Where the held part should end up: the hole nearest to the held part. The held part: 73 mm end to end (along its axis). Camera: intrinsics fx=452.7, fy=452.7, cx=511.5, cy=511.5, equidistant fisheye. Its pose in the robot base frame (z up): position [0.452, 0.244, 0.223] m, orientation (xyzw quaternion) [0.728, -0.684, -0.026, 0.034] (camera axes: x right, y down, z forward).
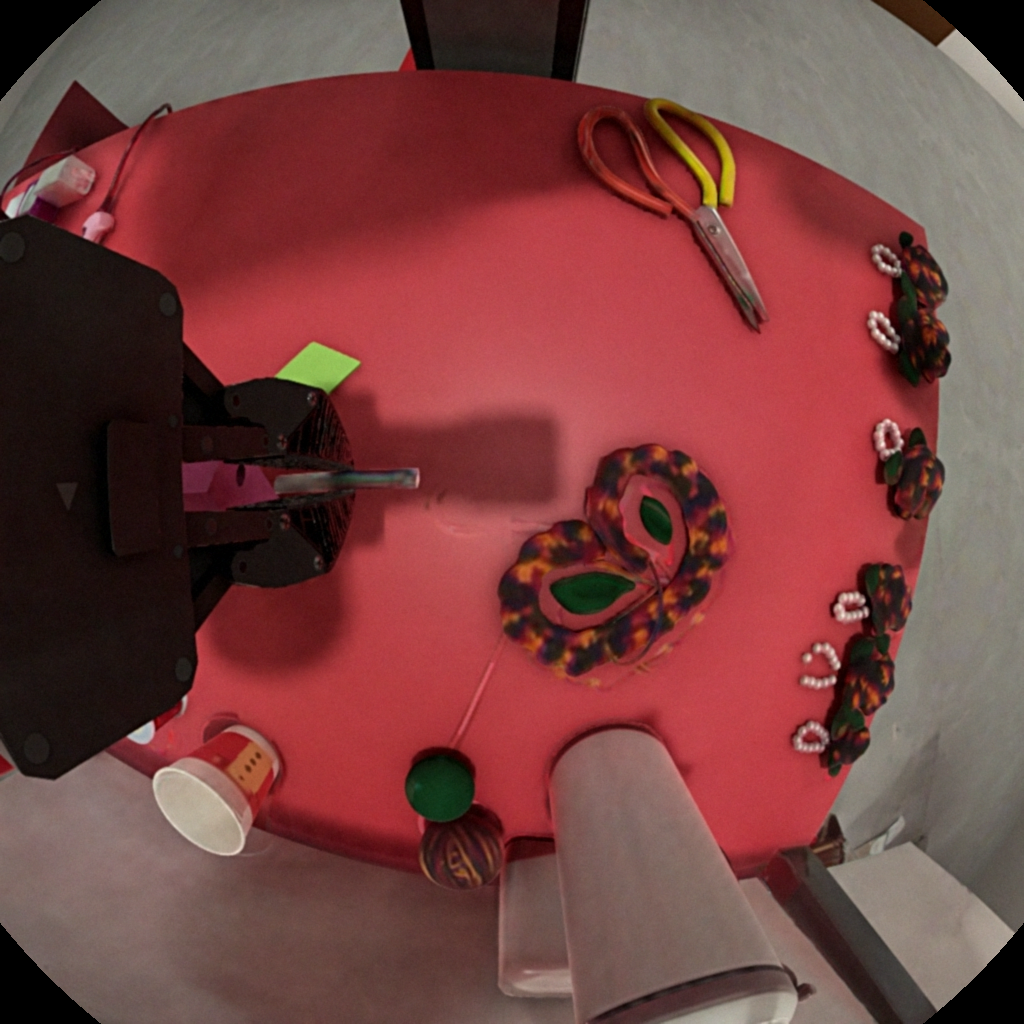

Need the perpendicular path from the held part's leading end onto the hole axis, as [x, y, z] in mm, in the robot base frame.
[5.4, 0.4, -1.7]
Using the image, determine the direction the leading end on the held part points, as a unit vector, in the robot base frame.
[-0.09, 0.99, -0.11]
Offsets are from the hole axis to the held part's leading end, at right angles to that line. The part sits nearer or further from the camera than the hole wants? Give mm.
Nearer, 2 mm.
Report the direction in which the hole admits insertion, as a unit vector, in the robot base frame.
[-0.07, 1.00, 0.00]
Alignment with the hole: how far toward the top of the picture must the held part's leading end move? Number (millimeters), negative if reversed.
5
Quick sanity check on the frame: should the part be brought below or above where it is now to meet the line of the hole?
Above
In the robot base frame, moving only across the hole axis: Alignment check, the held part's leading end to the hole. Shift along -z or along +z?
-z
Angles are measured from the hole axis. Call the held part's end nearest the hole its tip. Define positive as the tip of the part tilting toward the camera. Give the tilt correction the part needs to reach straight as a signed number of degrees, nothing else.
6
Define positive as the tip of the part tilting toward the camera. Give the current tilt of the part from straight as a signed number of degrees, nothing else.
-6
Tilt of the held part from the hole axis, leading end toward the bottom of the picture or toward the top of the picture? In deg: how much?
Down, 1 degree
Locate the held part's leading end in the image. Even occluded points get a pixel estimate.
(277, 484)
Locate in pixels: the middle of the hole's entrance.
(240, 474)
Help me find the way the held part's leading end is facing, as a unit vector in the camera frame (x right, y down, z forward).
[-0.99, 0.02, 0.10]
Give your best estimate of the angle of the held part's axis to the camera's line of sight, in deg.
55 degrees
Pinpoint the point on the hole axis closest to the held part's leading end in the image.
(278, 473)
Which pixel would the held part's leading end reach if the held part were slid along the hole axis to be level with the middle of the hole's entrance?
(239, 485)
